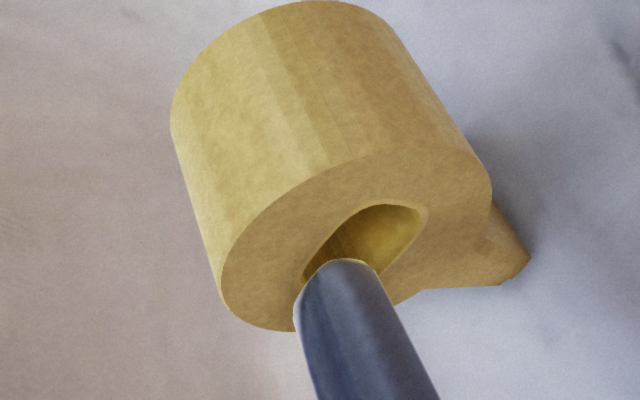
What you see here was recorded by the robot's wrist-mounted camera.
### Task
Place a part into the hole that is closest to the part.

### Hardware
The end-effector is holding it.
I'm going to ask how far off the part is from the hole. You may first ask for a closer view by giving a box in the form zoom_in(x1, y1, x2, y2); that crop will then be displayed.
zoom_in(110, 50, 440, 380)
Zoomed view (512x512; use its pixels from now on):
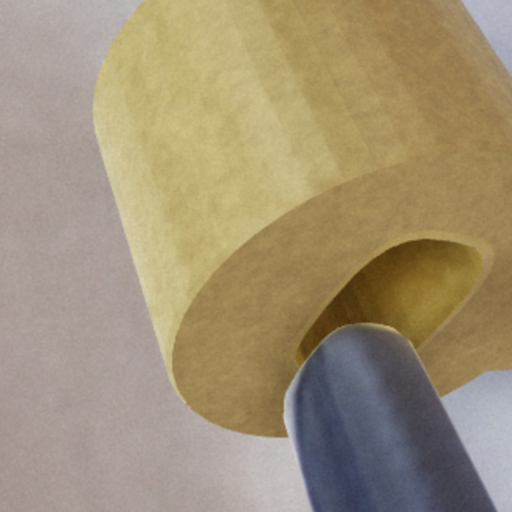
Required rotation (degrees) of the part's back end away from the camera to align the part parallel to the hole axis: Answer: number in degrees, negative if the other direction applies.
3.5
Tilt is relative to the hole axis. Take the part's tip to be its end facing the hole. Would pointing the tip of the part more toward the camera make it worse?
No
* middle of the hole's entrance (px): [389, 312]
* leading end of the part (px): [334, 351]
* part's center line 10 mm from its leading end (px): [375, 454]
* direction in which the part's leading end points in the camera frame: [-0.31, -0.71, 0.64]
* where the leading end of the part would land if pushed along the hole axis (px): [328, 337]
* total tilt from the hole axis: 3.6°
